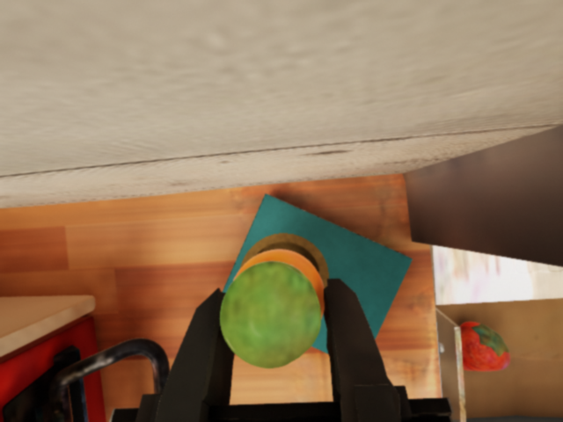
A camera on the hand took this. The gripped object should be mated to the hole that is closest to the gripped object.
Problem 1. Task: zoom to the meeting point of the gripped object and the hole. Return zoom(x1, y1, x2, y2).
zoom(150, 200, 370, 420)
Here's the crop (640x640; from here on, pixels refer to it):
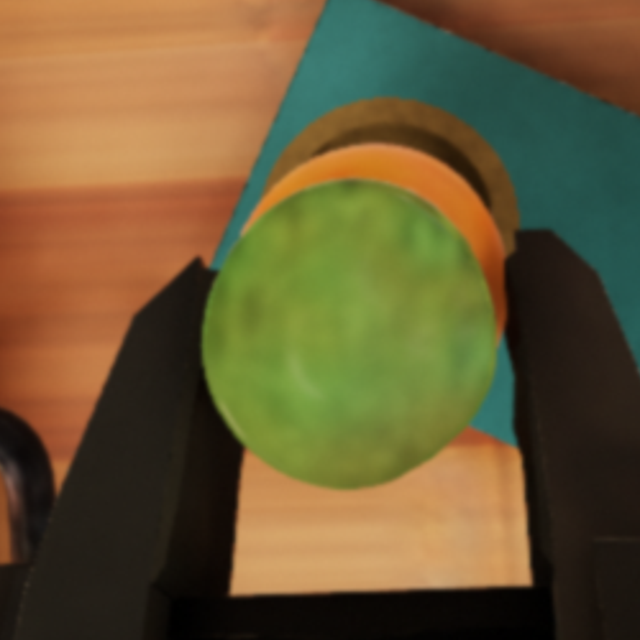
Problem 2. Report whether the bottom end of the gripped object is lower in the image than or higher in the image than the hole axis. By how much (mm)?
4.0 mm higher
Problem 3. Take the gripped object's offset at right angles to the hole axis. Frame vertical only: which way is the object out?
Toward the top
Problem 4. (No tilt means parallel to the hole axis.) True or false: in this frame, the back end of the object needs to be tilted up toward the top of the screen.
False
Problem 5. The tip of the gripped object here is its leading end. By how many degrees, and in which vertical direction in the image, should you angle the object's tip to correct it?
5.7° up
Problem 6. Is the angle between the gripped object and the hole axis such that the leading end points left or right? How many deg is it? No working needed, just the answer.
0.1 degrees right
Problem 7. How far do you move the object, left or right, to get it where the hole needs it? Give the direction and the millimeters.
0.9 mm left
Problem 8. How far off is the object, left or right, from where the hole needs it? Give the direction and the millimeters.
0.9 mm right
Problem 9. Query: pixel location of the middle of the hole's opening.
x=387, y=227
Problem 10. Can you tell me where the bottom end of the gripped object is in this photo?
x=378, y=265
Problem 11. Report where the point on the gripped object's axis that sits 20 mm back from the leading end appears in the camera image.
x=367, y=292
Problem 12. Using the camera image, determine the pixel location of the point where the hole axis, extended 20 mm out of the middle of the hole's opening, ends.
x=381, y=254
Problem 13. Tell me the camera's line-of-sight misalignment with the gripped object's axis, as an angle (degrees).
10.5
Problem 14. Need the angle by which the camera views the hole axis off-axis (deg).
13.6
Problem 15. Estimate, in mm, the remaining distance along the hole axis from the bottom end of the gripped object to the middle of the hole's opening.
Can't tell exactly from nearly end-on: roughly 31 to 50 mm. A look from the side would help.
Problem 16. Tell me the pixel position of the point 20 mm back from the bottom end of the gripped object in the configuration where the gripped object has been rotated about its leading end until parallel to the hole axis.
x=367, y=308
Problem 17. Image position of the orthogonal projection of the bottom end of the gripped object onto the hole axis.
x=372, y=291
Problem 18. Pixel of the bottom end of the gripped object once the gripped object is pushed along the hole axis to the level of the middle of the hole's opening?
x=392, y=207
